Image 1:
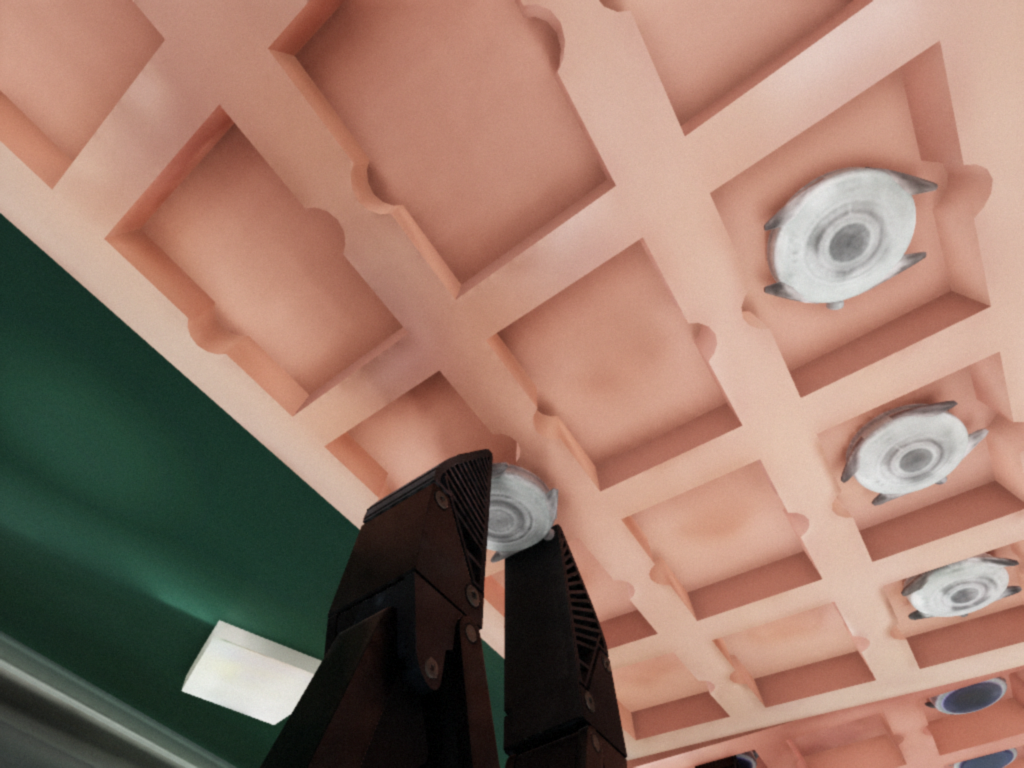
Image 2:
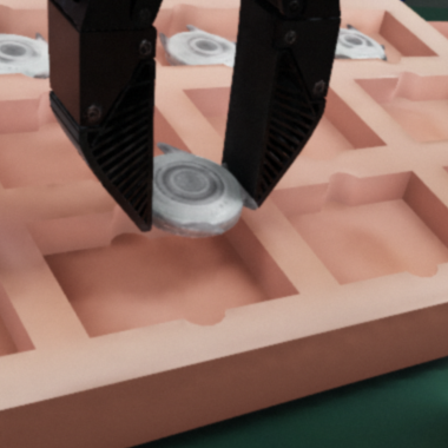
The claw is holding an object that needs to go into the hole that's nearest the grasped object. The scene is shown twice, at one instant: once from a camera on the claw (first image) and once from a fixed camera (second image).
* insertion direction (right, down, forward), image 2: [-0.25, 0.70, 0.67]
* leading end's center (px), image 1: [501, 500]
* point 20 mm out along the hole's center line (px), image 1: [435, 513]
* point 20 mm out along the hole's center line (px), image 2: [171, 215]
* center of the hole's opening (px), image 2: [164, 260]
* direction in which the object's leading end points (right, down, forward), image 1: [0.10, -0.51, 0.86]
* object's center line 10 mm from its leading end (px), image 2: [189, 182]

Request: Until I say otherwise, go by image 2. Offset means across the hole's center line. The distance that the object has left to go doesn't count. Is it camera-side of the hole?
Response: No.
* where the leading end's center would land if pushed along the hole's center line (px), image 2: [183, 223]
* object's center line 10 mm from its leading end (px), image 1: [498, 519]

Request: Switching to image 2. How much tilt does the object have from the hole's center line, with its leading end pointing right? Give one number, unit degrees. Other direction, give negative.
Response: -1

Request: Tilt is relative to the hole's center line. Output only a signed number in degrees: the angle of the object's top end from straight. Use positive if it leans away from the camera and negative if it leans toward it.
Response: -4

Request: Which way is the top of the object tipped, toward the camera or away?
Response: toward
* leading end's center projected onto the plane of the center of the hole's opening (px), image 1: [502, 484]
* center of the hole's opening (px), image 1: [444, 478]
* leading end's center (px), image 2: [186, 203]
